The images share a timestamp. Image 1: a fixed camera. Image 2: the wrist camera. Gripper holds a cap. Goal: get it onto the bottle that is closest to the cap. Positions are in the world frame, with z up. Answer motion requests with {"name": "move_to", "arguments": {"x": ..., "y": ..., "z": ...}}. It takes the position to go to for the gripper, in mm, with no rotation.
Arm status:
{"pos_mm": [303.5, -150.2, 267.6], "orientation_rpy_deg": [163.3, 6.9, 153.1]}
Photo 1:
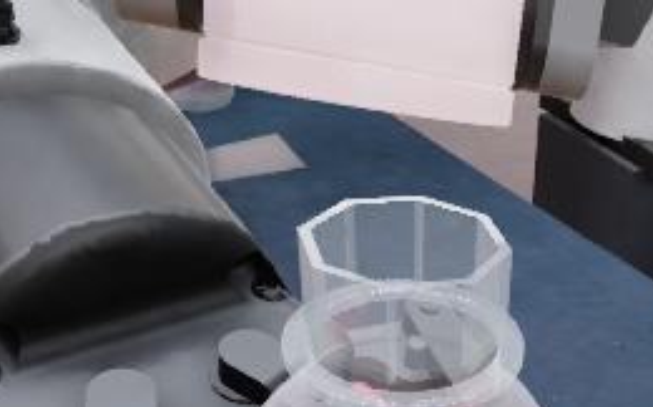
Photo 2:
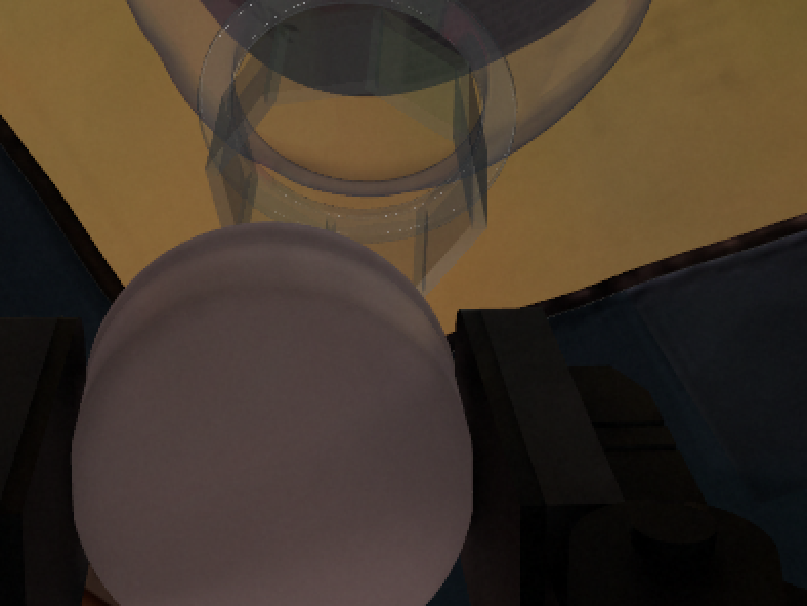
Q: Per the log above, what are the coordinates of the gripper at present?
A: [303.5, -150.2, 267.6]
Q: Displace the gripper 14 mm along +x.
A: {"name": "move_to", "arguments": {"x": 317.5, "y": -150.2, "z": 267.6}}
